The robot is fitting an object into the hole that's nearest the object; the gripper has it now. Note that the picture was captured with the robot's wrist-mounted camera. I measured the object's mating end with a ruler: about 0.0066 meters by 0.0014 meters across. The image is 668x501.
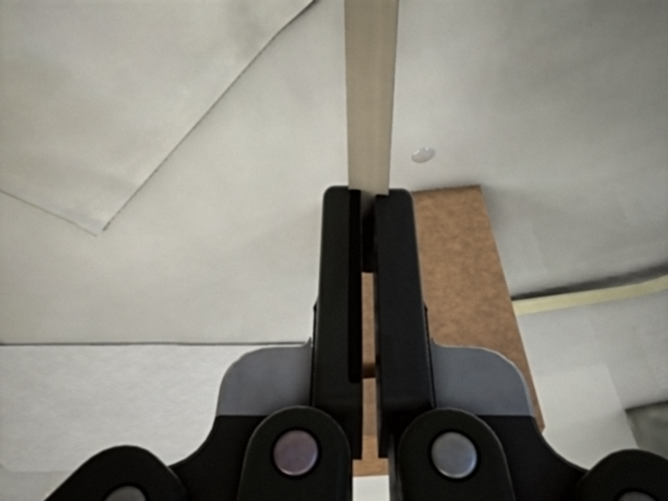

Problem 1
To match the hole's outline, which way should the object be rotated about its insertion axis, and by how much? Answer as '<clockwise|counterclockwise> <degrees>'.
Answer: counterclockwise 9

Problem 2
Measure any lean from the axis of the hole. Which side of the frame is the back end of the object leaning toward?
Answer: Right

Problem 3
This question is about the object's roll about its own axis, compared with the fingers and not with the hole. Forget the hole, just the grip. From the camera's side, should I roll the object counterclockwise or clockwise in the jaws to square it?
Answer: counterclockwise

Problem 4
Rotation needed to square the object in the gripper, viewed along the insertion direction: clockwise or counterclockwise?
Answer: Counterclockwise

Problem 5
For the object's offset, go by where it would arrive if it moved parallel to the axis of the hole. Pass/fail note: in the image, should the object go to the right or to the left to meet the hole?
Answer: To the left

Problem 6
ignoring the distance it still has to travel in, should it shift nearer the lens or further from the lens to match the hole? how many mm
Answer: further from the lens, 4.2 mm

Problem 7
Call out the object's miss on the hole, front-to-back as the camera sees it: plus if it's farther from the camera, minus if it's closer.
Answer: -4.2 mm

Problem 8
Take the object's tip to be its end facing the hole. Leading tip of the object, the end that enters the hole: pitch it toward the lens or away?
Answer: Away

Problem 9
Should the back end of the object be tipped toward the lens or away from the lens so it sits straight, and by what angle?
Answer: Toward the lens, 3°

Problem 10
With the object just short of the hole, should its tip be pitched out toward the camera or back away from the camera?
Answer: Back away from the camera
